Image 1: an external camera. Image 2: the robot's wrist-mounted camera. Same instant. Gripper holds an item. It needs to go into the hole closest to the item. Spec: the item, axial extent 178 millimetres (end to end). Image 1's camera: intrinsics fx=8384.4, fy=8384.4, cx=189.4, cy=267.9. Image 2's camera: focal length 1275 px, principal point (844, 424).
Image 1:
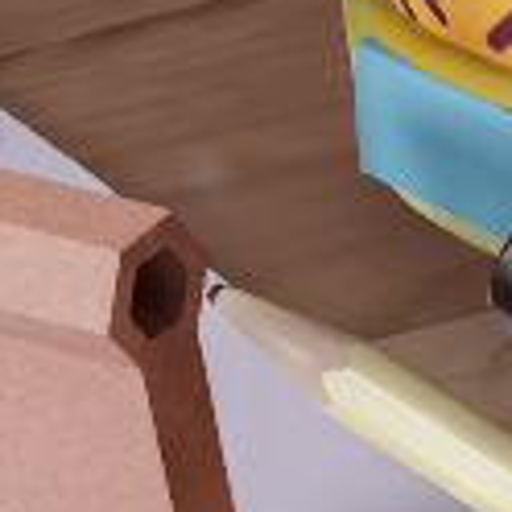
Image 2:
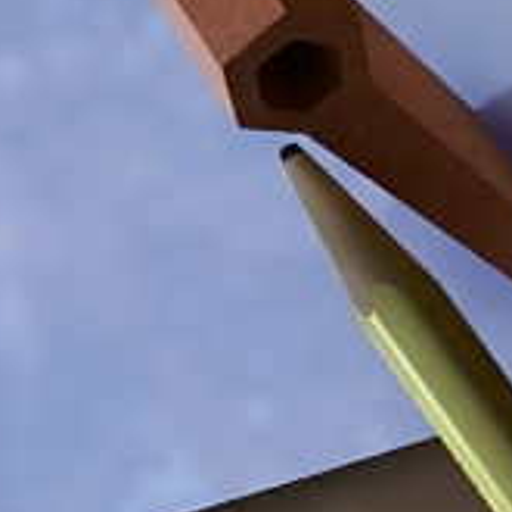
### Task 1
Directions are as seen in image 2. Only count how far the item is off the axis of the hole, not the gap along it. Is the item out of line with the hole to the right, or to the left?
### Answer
left

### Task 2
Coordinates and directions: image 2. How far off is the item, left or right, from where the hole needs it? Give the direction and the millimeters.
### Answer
4 mm left

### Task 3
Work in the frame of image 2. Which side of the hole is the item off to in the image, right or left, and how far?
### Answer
Left, 4 mm

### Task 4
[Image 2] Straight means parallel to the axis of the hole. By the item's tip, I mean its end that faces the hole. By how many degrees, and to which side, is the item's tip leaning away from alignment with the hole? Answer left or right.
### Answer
2.1 degrees, left

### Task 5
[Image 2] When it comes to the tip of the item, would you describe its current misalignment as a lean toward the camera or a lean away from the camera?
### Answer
Toward

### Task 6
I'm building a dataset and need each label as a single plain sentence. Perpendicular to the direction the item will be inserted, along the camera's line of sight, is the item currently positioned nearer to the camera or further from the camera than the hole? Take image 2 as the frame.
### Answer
It is positioned nearer to the camera.
